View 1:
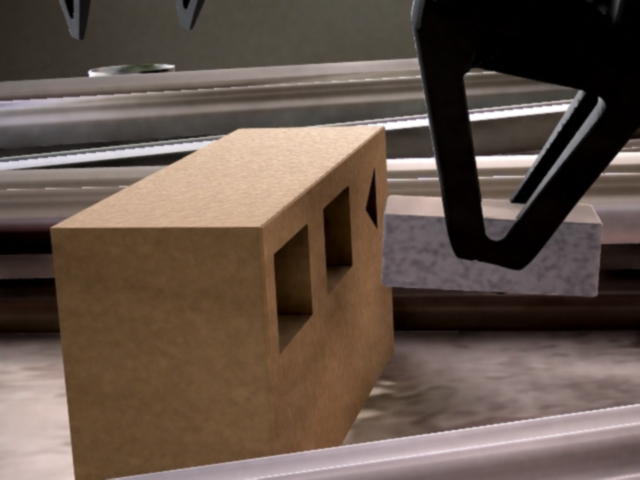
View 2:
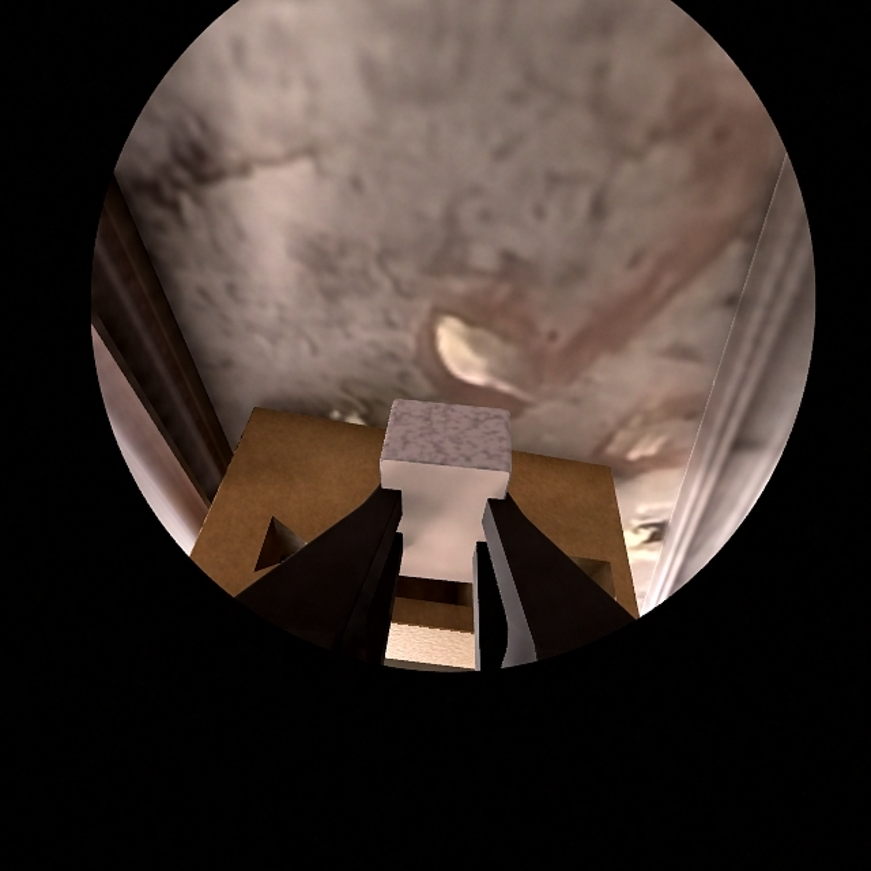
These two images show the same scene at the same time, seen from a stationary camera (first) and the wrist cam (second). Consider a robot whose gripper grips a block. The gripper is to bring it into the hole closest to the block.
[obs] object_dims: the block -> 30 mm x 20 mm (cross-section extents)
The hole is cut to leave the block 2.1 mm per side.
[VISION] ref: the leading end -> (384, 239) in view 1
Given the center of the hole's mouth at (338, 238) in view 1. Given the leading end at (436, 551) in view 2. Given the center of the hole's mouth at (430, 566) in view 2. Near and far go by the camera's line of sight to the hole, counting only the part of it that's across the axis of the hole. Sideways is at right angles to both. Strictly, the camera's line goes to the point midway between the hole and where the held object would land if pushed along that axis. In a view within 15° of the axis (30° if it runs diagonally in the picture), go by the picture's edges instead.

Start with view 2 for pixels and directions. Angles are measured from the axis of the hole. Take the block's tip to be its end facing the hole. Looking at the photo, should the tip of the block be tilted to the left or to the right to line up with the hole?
To the left.
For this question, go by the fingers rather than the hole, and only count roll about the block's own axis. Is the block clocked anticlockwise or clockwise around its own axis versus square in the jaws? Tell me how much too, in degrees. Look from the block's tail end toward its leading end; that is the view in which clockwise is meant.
1.3 degrees clockwise
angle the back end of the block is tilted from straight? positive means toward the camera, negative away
-2.1°
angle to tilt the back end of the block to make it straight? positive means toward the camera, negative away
+2.1°
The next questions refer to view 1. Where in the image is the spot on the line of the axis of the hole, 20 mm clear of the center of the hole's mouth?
(408, 238)
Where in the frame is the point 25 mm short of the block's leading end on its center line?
(474, 243)
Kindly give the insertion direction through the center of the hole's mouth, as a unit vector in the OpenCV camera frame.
[-0.97, 0.00, 0.23]
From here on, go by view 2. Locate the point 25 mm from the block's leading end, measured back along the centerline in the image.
(441, 509)
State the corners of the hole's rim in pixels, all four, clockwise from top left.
(387, 528), (477, 542), (476, 607), (376, 594)
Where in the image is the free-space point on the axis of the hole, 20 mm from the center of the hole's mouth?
(440, 543)
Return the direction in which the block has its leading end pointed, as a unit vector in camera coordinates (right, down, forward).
[-0.05, 0.68, 0.73]
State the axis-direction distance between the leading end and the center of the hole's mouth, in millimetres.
13
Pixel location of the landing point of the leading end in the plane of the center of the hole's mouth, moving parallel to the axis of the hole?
(430, 566)
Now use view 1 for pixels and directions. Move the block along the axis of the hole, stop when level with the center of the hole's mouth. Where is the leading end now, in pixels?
(338, 239)
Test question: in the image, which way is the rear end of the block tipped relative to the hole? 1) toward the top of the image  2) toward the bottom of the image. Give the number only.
2
